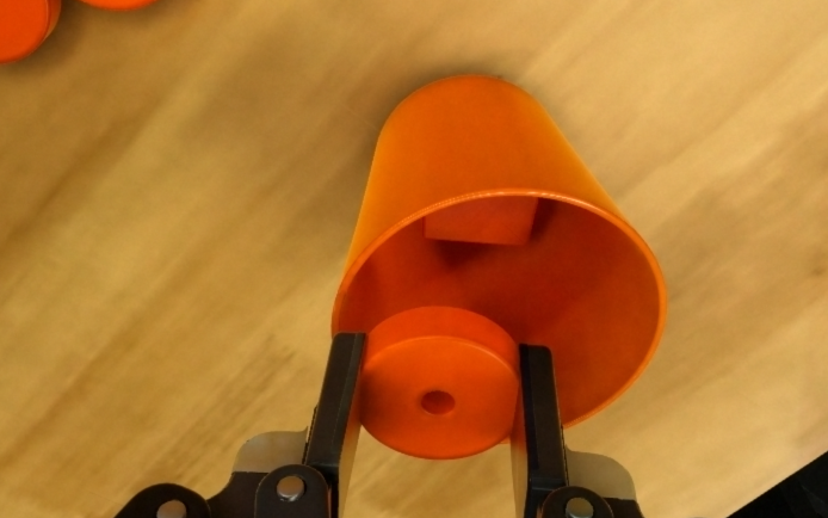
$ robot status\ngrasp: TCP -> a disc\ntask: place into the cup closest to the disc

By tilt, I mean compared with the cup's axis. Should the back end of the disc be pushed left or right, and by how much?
Right, 6°
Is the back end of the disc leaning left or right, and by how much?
Left, 6°
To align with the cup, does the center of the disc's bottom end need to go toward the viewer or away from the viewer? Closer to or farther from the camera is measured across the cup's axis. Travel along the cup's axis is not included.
Away
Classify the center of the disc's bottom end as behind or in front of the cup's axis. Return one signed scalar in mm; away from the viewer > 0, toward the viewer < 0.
-2.6
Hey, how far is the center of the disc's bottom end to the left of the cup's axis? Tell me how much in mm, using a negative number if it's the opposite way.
14.8
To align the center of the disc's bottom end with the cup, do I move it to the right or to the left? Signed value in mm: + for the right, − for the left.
14.8
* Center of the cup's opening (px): (500, 330)
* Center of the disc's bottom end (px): (439, 368)
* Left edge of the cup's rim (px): (341, 353)
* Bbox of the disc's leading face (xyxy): [356, 304, 522, 426]
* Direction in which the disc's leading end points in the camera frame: [0.03, -0.53, 0.85]
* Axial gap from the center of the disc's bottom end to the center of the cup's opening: 11.8 mm
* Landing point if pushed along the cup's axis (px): (436, 331)
